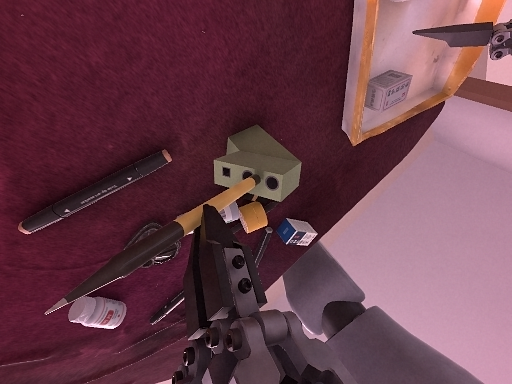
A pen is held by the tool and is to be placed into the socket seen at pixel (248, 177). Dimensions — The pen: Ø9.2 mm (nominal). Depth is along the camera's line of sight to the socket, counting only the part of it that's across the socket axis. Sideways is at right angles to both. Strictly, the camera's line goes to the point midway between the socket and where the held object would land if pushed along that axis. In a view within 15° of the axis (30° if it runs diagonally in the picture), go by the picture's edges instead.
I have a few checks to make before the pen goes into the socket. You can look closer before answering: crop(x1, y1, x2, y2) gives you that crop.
crop(220, 130, 320, 230)
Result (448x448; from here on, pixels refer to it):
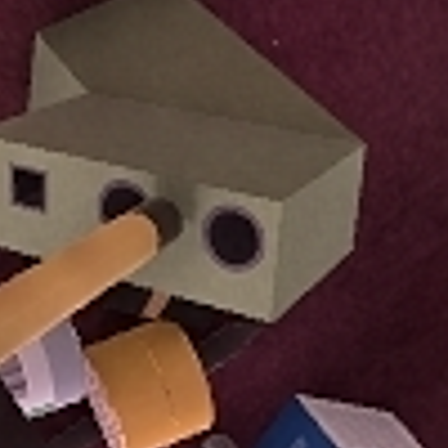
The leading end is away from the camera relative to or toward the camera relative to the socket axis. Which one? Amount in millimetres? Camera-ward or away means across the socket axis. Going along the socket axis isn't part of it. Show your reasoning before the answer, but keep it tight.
Leading end at (162, 220), socket at (125, 212)
Gap along the axis ≈ 0.6 mm
Pushed straight in, it lands at (164, 219)
Its miss has a component of 30.2 px toward the camera
Scale that way ≈ 4.26 px/mm
Offset = 30.2 / 4.26 = 7.1 mm
So: 7.1 mm toward
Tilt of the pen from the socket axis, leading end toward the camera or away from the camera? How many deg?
6° away
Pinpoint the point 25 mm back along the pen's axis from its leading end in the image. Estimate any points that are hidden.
(101, 259)
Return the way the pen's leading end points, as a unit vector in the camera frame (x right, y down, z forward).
[0.41, -0.31, 0.86]
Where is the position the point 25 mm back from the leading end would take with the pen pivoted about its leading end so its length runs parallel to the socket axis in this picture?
(88, 263)
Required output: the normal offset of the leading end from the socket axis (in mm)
8.5
